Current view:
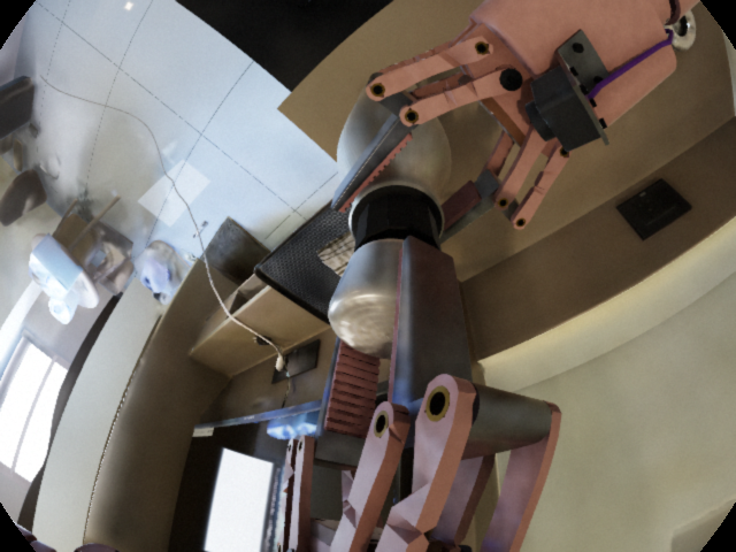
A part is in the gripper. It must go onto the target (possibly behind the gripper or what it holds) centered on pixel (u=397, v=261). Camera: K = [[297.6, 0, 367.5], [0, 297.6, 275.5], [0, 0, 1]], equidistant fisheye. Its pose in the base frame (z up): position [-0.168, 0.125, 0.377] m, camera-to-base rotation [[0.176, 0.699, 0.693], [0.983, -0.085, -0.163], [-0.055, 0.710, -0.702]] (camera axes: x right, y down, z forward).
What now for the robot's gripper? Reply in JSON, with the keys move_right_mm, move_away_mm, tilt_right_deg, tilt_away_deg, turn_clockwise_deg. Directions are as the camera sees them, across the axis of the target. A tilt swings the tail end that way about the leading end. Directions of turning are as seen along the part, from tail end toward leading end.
{"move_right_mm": 0.6, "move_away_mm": -4.3, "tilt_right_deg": 9, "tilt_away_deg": 0, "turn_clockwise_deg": 0}
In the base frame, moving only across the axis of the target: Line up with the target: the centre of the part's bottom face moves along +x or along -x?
-x
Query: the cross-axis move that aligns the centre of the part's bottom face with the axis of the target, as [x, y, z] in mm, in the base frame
[-4.3, 1.0, 0.0]
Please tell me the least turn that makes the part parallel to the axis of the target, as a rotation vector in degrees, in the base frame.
[-9, 1, 0]
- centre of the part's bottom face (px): [396, 277]
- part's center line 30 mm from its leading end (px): [385, 333]
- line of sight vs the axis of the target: 42 degrees
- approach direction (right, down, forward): [0.06, -0.71, 0.70]
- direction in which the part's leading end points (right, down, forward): [0.20, -0.70, 0.68]
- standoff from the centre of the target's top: 6.0 mm
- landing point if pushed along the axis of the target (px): [396, 268]
